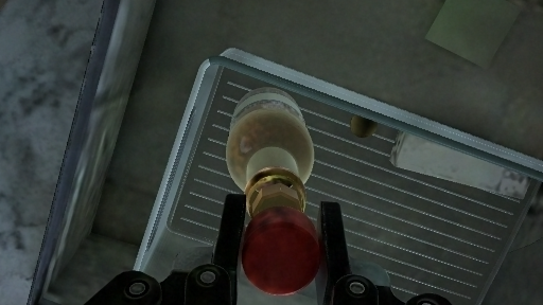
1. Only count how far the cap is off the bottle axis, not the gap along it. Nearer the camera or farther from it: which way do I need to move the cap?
Farther from it.
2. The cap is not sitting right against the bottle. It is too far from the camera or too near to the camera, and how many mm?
Too near to the camera, by 3.4 mm.
